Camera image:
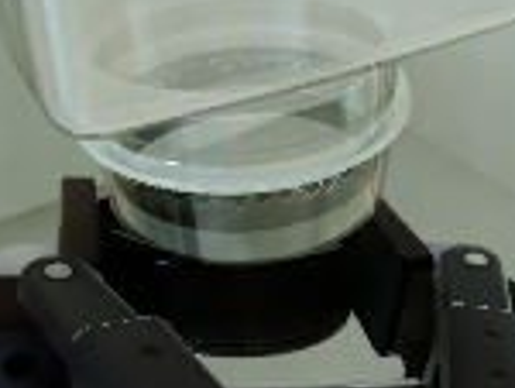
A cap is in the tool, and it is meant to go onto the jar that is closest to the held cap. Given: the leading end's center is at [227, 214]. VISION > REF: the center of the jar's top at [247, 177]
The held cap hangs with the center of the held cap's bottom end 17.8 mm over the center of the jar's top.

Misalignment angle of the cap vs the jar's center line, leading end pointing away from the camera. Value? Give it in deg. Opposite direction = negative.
+20
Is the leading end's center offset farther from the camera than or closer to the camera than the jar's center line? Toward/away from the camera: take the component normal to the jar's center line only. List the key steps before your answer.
Leading end at [227, 214], jar at [247, 177]
Gap along the axis ≈ 17.8 mm
Pushed straight on, it lands at [221, 138]
Its miss has a component of 40.3 px farther from the camera
Scale that way ≈ 2.88 px/mm
Offset = 40.3 / 2.88 = 14.0 mm
=> Farther
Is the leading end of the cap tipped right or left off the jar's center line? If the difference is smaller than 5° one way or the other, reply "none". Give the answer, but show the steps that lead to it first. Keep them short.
Leading end at [227, 214]
10 mm back along its center line: [222, 260]
If it were straight, that would be at [229, 252]
The difference has a component of 7.1 px left
At about 4.84 px/mm, that's 7.1 / 4.84 = 1.5 mm
Its rear end leans asin(1.5 / 10) = 9° that way, so its leading end points right
=> Right
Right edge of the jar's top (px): [384, 164]
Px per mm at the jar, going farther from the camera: 3.1
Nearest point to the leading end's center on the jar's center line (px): [251, 256]
